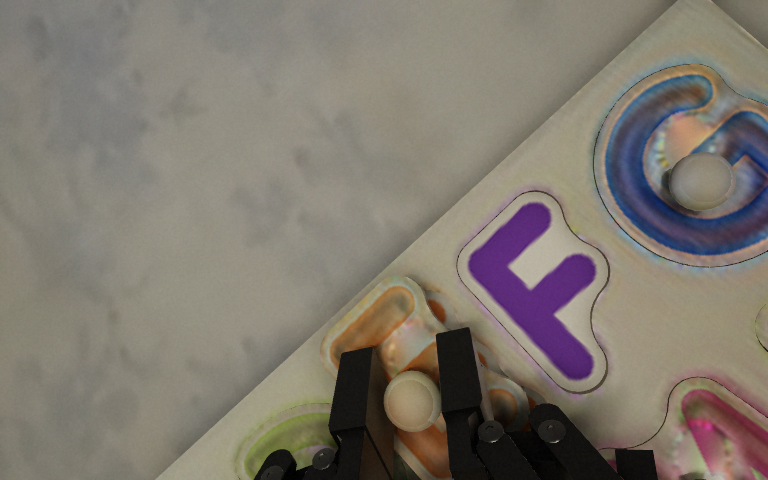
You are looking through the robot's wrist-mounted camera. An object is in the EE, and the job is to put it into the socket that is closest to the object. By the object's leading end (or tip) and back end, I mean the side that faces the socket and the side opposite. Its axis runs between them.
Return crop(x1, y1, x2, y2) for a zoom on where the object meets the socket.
crop(240, 80, 640, 480)
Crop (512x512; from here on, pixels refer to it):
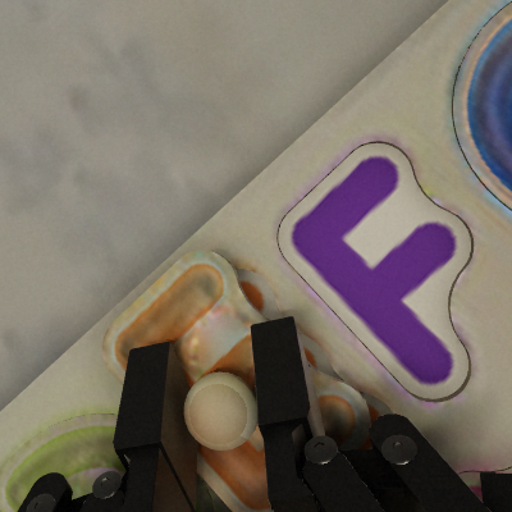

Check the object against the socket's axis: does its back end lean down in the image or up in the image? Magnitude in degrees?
Up, 3 deg

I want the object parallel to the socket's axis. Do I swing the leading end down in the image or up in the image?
Up

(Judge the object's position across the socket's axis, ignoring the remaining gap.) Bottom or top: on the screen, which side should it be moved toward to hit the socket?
bottom

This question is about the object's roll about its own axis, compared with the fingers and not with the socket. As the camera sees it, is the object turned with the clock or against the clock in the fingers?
against

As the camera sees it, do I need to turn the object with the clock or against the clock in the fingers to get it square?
with

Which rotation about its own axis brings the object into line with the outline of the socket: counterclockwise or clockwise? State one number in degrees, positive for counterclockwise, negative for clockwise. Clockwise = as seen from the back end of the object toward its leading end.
-1

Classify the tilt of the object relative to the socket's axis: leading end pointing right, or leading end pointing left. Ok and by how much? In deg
0 deg

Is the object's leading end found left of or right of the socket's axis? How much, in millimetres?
Left, 5.3 mm

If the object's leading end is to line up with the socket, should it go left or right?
Right

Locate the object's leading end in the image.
(232, 380)

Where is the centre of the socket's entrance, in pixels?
(265, 394)

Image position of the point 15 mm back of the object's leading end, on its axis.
(218, 393)

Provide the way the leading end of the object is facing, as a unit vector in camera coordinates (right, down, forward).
[0.22, 0.11, 0.97]

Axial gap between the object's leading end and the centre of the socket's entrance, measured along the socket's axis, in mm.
Can't tell exactly from nearly end-on: probably 6 to 21 mm. A side view would help.

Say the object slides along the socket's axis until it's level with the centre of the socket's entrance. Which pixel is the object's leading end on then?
(238, 372)
